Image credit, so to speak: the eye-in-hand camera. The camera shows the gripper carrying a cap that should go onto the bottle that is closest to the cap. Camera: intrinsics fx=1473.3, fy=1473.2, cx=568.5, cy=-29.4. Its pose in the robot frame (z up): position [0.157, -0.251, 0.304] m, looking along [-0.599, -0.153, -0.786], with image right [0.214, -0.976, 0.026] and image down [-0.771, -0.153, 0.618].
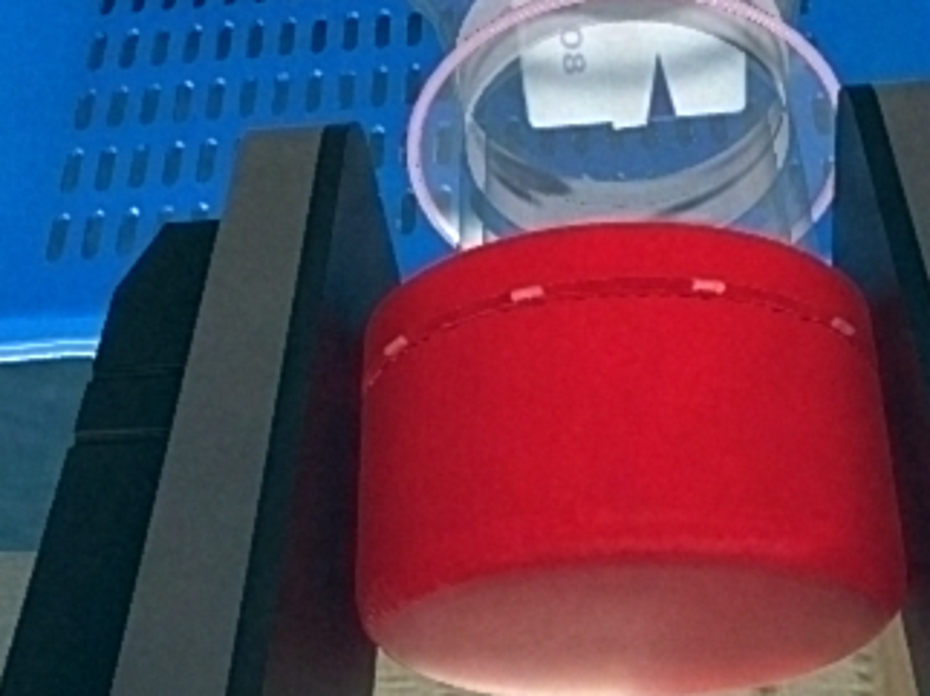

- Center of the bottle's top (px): (642,338)
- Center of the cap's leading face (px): (617,344)
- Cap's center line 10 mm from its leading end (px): (626,509)
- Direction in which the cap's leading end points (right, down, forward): [-0.03, -0.78, 0.63]
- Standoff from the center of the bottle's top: 4.8 mm
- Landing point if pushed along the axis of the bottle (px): (613,282)
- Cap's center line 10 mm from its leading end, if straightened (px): (626,491)
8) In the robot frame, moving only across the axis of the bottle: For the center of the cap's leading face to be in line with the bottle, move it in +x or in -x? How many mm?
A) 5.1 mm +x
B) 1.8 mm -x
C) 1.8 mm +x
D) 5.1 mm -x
D
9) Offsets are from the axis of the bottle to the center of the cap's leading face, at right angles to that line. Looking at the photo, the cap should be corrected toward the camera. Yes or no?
No
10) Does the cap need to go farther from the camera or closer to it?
Farther from the camera, by 5.8 mm.
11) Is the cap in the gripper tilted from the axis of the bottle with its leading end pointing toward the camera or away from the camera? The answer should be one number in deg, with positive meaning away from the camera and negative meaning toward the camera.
-13
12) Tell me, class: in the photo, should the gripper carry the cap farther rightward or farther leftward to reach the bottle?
It should carry it farther rightward.
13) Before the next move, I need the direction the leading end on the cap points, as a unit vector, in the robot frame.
[0.21, 0.05, -0.98]
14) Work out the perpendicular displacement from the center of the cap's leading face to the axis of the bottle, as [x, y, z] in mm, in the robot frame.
[-5.1, -3.2, 0.0]
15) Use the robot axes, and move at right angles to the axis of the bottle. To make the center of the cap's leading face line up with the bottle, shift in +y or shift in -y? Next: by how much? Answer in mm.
-y, 3.2 mm
